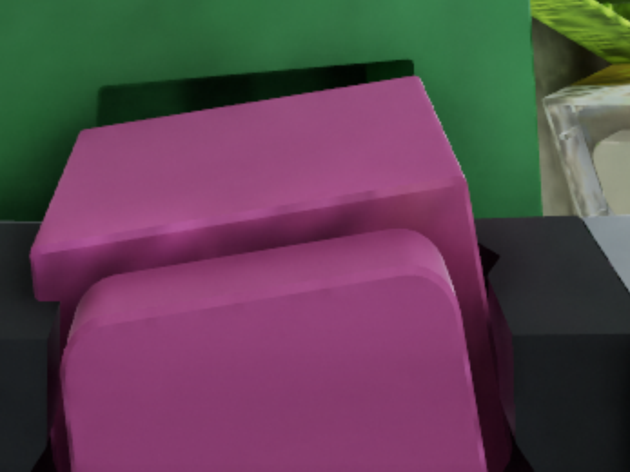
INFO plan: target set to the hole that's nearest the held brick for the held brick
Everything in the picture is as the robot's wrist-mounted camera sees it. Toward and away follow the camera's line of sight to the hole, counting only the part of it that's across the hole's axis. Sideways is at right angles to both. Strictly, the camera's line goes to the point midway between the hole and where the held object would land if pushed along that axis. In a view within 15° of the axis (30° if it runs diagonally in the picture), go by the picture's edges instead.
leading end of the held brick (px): (276, 286)
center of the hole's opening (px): (263, 253)
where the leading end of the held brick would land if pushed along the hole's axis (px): (260, 252)
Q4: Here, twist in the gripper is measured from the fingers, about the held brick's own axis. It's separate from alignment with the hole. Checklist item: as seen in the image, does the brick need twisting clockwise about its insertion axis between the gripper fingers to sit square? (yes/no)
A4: Yes
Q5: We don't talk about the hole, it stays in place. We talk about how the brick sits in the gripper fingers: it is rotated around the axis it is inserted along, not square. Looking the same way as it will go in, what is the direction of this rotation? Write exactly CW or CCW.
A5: CCW
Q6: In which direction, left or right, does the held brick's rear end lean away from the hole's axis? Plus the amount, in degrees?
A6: left, 13.9°
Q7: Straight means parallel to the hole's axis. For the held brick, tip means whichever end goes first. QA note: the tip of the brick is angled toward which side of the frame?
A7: Right
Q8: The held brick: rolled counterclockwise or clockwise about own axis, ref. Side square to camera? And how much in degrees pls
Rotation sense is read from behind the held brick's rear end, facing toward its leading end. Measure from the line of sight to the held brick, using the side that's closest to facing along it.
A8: counterclockwise, 6.5°
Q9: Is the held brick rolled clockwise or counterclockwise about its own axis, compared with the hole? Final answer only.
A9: counterclockwise
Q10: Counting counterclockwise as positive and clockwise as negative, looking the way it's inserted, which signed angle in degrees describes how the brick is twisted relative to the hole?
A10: 8.8°
